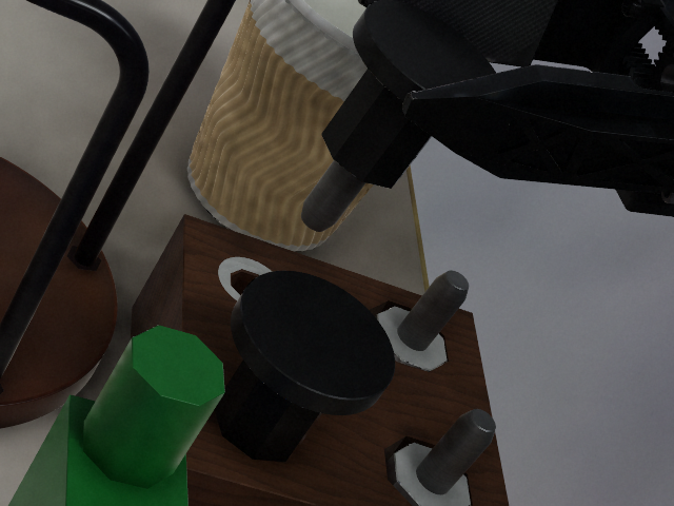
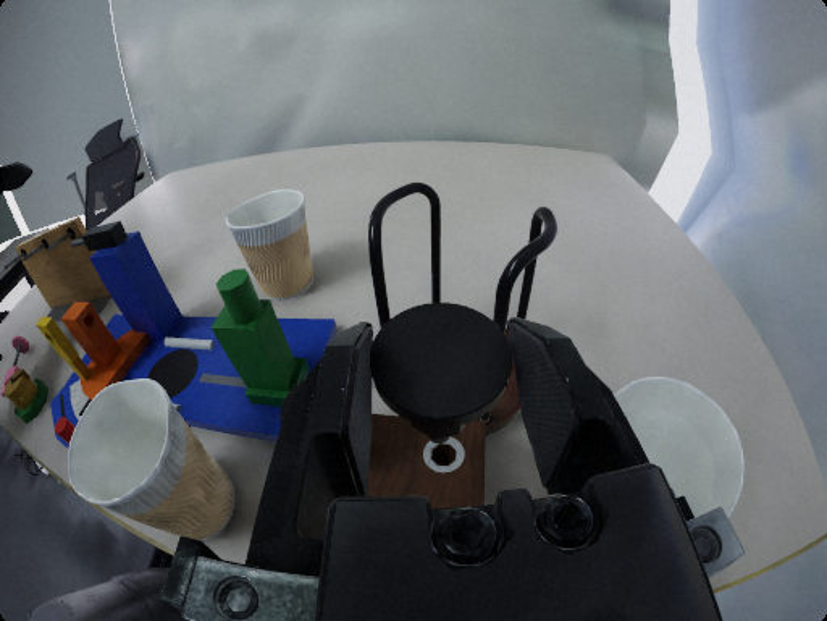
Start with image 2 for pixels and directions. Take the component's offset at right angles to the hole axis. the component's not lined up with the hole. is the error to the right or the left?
to the left

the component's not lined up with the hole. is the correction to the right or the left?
to the right

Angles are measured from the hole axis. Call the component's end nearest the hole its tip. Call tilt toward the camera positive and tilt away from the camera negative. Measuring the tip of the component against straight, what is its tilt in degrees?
-4.4°

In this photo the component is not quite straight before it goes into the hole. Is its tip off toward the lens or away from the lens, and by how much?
Away from the lens, 4.4°

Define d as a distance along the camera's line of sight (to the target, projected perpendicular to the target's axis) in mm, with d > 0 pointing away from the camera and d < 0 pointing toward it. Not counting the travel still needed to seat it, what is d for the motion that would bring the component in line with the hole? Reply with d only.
4

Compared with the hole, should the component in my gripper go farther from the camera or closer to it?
It should go farther from the camera.
